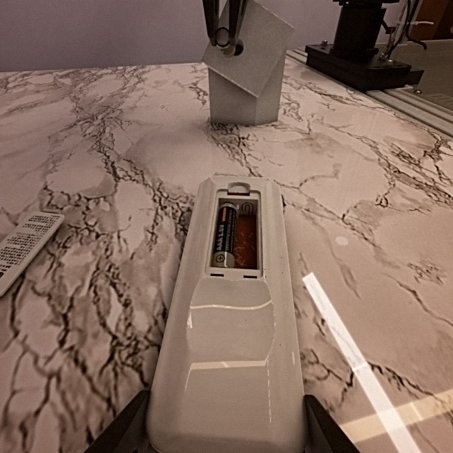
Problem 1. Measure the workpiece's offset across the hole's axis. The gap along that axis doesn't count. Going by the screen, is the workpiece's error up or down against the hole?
The error is down on the screen.
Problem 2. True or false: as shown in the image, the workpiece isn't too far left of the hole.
False
